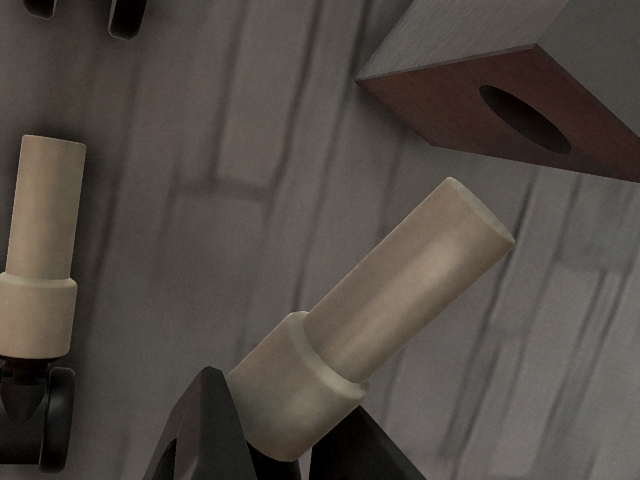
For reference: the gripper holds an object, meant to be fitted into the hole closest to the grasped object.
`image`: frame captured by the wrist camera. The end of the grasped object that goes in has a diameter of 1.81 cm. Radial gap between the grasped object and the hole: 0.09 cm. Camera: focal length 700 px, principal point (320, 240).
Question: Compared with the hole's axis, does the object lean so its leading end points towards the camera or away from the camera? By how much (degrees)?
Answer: towards, 13°

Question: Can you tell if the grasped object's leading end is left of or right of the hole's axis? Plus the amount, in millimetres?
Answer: right, 3.8 mm

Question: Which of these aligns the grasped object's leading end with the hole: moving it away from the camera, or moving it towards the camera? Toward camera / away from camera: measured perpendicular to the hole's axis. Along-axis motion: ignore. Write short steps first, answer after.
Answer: Leading end at (483, 209), hole at (524, 120)
Gap along the axis ≈ 18.4 mm
Pushed straight in, it lands at (553, 119)
Its miss has a component of 18.0 px towards the camera
Scale that way ≈ 1.54 px/mm
Offset = 18.0 / 1.54 = 11.7 mm
So: away
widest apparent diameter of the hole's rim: 113 px
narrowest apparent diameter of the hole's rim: 28 px
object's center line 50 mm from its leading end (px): (282, 397)
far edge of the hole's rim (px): (516, 131)
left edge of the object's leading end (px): (449, 175)
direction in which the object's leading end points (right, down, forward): [0.67, -0.68, -0.29]
